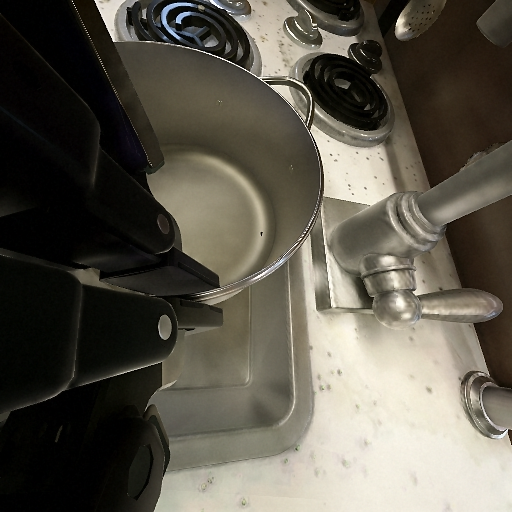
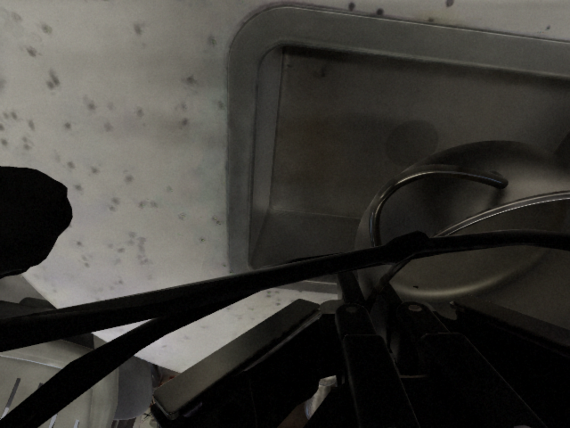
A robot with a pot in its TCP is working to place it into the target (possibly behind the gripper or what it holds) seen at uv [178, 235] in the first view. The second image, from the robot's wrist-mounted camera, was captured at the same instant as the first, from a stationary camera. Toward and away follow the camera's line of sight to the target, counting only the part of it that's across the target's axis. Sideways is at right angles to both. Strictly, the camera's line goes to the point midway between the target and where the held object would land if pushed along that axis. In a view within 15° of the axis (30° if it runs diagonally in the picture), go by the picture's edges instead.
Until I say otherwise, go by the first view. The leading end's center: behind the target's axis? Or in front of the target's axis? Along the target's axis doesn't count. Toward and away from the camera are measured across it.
Behind
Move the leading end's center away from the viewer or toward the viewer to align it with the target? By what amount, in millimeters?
7 mm toward
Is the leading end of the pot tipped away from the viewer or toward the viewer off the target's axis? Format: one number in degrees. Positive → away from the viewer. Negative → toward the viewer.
-2
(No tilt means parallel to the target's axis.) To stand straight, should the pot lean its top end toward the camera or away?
toward
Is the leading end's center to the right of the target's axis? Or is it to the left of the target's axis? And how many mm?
5 mm right
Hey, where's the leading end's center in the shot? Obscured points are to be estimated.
(186, 219)
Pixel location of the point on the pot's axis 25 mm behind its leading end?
(183, 196)
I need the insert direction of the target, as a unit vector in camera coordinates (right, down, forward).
[-0.28, 0.33, 0.90]
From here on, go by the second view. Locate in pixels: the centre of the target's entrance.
(438, 210)
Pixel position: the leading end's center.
(453, 228)
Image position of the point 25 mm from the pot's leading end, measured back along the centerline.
(473, 258)
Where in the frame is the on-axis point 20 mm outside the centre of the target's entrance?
(450, 233)
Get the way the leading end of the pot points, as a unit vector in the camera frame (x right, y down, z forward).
[0.00, -0.59, 0.81]
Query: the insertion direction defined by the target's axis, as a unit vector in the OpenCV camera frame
[0.04, -0.64, 0.76]
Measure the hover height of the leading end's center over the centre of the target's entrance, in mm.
10
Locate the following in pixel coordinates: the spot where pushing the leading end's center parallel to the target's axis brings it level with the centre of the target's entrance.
(448, 217)
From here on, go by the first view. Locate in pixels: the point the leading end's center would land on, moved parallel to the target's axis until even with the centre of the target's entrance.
(186, 226)
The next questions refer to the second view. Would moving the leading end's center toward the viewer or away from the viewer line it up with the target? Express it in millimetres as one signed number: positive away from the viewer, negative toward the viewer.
-8
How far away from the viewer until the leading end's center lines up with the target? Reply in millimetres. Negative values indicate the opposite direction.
-8
